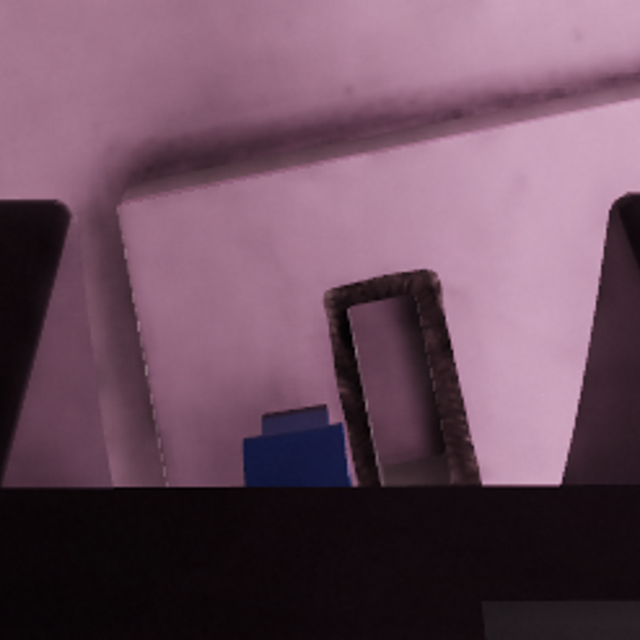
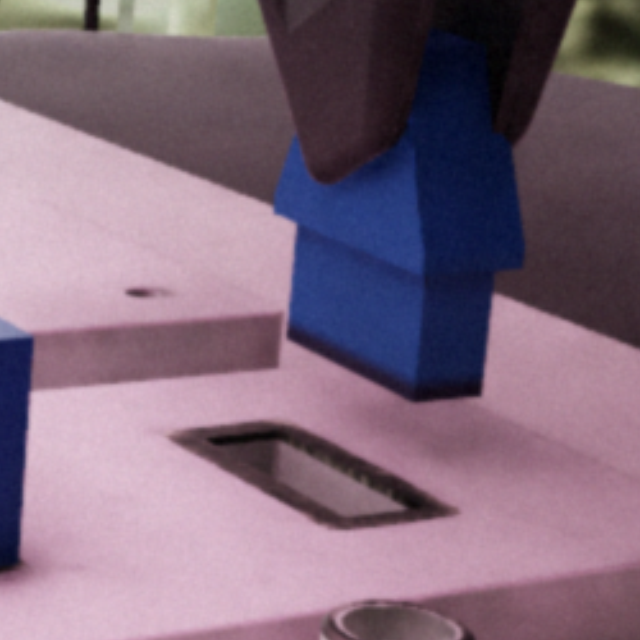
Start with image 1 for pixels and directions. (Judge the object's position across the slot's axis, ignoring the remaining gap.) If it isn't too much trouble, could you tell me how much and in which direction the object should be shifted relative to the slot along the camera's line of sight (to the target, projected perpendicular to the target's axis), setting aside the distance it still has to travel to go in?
7.7 mm toward the camera
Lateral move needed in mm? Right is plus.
10.0 mm
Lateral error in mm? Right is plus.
-10.0 mm
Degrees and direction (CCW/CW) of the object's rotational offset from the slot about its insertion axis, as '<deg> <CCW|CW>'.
2 CW
